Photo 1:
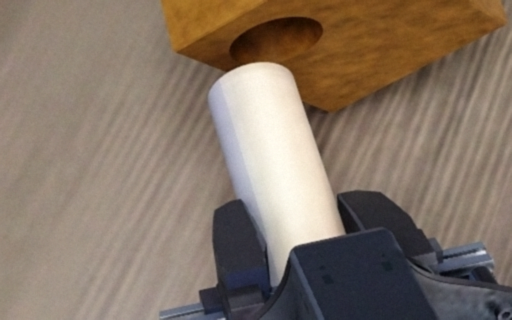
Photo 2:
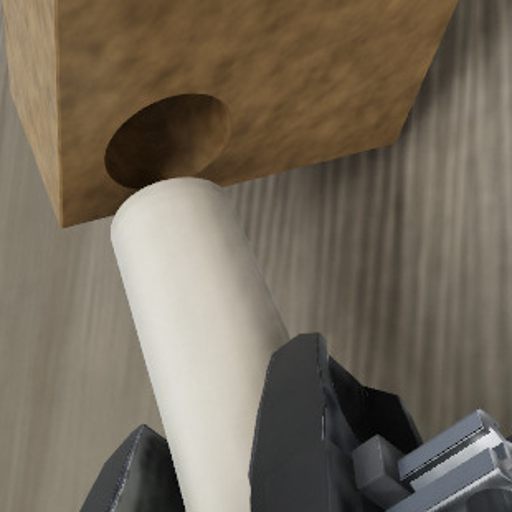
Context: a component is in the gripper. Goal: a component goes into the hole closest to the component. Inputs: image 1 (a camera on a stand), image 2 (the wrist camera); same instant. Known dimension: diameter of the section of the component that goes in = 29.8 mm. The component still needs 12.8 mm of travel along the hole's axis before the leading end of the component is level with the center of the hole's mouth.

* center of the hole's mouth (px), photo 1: (276,41)
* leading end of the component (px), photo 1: (250,88)
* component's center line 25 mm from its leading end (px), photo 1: (269,150)
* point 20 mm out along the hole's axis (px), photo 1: (290,94)
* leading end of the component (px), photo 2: (171,220)
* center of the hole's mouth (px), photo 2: (170,143)
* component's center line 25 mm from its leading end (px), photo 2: (200,305)
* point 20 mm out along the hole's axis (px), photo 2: (202,209)
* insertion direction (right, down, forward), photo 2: [-0.35, -0.74, 0.58]
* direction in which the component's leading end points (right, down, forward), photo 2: [-0.24, -0.68, 0.69]
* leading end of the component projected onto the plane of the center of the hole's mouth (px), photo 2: (152,180)
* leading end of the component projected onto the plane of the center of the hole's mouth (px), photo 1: (241,54)

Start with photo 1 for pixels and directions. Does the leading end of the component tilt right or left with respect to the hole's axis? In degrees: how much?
left, 2°

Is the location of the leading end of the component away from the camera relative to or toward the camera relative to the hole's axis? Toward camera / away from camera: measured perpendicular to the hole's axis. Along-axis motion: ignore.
away

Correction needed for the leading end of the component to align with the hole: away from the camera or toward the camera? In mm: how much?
toward, 2.9 mm

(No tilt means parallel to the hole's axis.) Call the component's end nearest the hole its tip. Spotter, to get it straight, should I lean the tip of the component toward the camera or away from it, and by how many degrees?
Toward the camera, 9°

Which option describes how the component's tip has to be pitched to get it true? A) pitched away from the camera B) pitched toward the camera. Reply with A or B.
B

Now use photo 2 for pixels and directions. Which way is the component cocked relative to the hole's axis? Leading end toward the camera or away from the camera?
away

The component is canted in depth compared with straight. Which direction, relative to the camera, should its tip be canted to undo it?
Toward the camera
